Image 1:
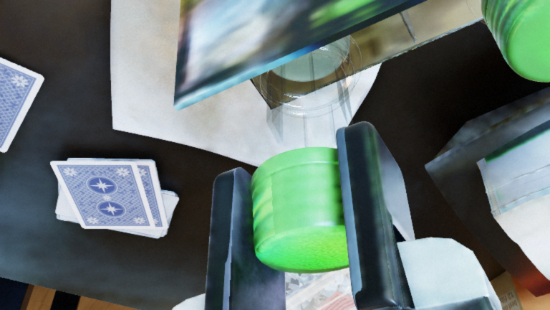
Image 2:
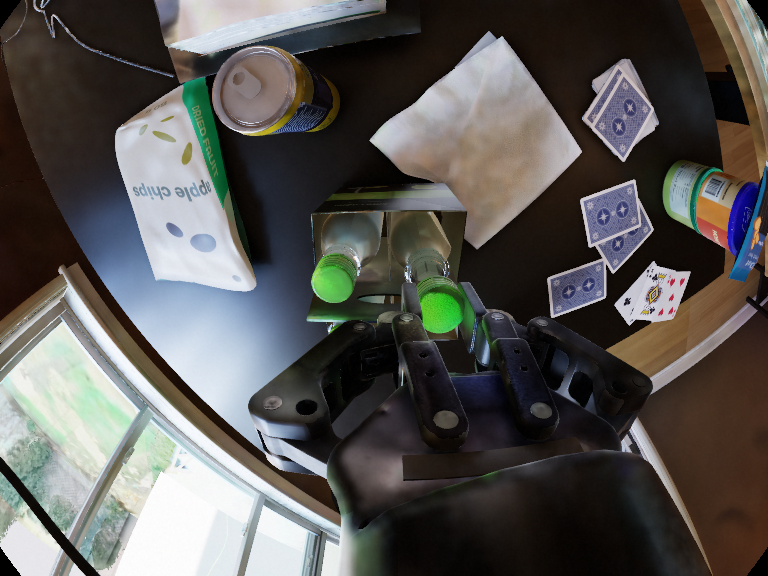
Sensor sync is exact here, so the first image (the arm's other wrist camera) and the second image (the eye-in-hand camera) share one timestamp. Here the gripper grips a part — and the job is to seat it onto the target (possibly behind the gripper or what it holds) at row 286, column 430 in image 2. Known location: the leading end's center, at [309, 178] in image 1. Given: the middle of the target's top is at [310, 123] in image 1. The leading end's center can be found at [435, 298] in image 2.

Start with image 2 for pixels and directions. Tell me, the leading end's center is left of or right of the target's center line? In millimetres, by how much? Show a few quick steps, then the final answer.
Leading end at [435, 298], target at [430, 286]
Gap along the axis ≈ 15.2 mm
Pushed straight on, it lands at [432, 285]
Its miss has a component of 2.9 px right
Scale that way ≈ 1.73 px/mm
Offset = 2.9 / 1.73 = 1.7 mm
Answer: Right, 1.7 mm
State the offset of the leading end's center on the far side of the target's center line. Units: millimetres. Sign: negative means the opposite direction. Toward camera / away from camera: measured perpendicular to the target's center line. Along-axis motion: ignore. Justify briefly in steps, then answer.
Image 2: leading end at [435, 298], target at [430, 286]
Image 1: leading end at [309, 178], target at [310, 123]
Let g be the gap along the axis, d the offset away from image 2's camera, and s the offset to the right in image 2
s ≈ 1.7 mm
In image 2 it looks 6.6 mm out along the axis: 0.48 g + 0.88 d - 0.01 s = 6.6
In image 1 it looks 11.9 mm out along the axis: 0.71 g - 0.56 d + 0.43 s = 11.9
Solving: g = 15.1 mm, d = -0.7 mm
Answer: -0.7
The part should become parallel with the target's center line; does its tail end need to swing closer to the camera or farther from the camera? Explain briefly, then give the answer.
If it were straight, the part would be seen about 31° from end-on
It's seen about 23° from end-on
Its tail end leans 31 - 23 = 8° closer to the camera, so its leading end points farther from the camera
Answer: Farther
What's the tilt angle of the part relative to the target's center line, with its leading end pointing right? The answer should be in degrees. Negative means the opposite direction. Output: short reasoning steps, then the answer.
Leading end at [435, 298]
10 mm back along its center line: [438, 305]
If it were straight, that would be at [437, 308]
The difference has a component of 1.5 px right
At about 1.96 px/mm, that's 1.5 / 1.96 = 0.8 mm
Its tail end leans asin(0.8 / 10) = 5° that way, so its leading end points left
Answer: -5
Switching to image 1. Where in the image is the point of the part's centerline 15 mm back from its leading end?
[316, 242]
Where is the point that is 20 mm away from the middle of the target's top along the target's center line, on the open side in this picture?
[314, 190]
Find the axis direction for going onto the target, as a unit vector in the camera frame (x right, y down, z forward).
[0.00, -0.75, 0.66]
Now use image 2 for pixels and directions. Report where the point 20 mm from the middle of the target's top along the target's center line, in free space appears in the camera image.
[433, 304]
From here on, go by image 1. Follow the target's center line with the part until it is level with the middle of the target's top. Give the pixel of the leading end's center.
[306, 128]
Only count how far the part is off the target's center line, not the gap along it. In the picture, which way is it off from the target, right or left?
left
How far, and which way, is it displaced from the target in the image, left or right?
0.9 mm left
